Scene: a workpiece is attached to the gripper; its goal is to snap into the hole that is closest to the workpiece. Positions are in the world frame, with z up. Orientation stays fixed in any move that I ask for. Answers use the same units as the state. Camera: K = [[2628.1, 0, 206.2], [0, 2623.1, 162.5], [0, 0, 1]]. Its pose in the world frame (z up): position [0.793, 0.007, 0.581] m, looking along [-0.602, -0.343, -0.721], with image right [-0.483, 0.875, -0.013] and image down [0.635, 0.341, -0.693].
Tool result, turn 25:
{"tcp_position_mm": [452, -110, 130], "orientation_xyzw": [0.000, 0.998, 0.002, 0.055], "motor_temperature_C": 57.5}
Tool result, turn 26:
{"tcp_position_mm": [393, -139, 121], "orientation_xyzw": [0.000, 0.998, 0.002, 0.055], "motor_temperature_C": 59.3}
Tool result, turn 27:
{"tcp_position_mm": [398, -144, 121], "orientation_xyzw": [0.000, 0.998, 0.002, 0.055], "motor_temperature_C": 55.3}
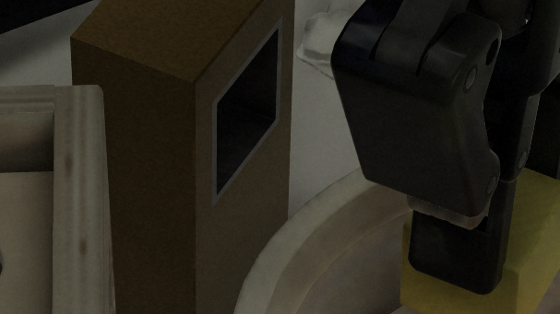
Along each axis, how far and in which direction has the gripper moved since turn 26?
[5, -5, 0]
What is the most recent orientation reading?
[0.000, 0.998, 0.002, 0.055]
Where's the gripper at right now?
[398, -144, 121]
